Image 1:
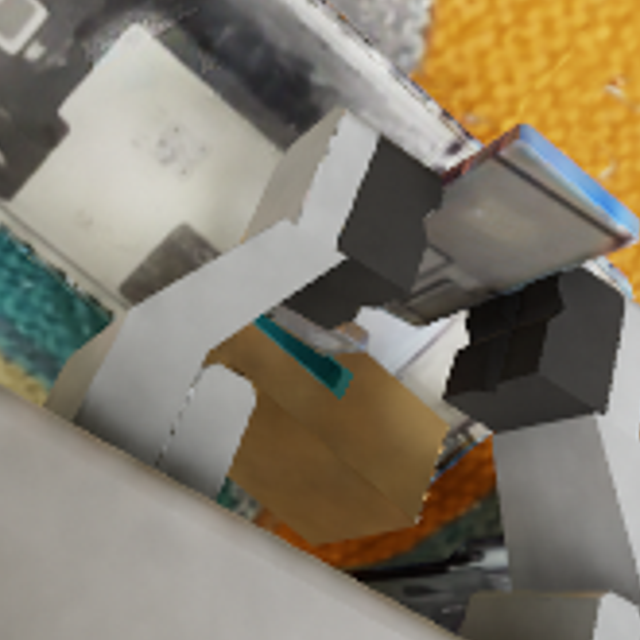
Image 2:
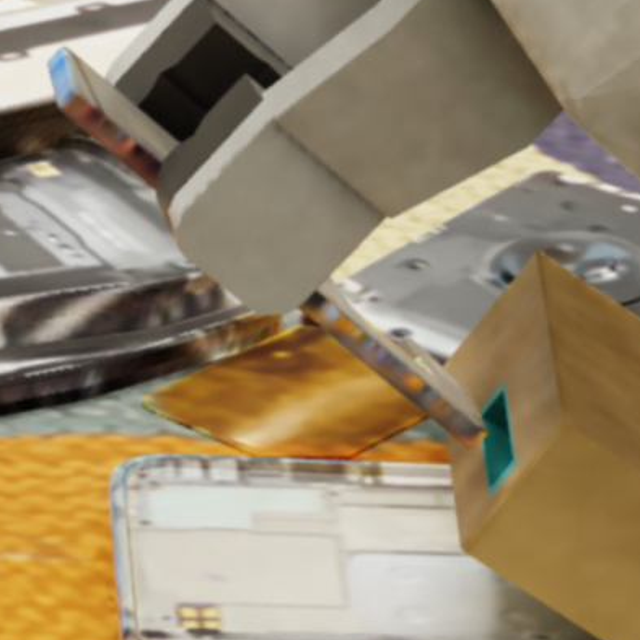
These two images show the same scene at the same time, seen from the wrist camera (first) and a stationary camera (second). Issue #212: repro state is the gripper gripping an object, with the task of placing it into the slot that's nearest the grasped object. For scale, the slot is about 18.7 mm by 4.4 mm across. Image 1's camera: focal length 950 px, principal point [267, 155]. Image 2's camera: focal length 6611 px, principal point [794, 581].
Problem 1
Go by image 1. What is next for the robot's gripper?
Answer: Tilt the object's rear end 10° away from the camera, pivoting on its leading end. Turn it 7° clockwise, as seen from its rear end. Move the object 3.0 mm down in the image and 3.6 mm away from the camera. Then guide it straight in.
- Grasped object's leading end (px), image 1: [291, 327]
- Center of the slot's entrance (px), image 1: [298, 344]
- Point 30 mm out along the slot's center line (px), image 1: [422, 288]
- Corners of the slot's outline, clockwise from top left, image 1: [262, 298], [343, 370], [334, 390], [251, 318]
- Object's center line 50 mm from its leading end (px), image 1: [490, 232]
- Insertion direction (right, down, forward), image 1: [-0.56, 0.41, 0.72]
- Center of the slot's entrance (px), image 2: [496, 438]
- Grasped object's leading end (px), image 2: [476, 424]
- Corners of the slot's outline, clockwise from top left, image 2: [503, 390], [513, 460], [490, 488], [480, 417]
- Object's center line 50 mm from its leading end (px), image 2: [162, 160]
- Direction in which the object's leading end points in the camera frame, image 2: [0.67, 0.58, 0.46]
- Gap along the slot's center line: 4.5 mm
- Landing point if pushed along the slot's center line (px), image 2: [507, 445]
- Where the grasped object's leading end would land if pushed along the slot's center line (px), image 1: [275, 335]
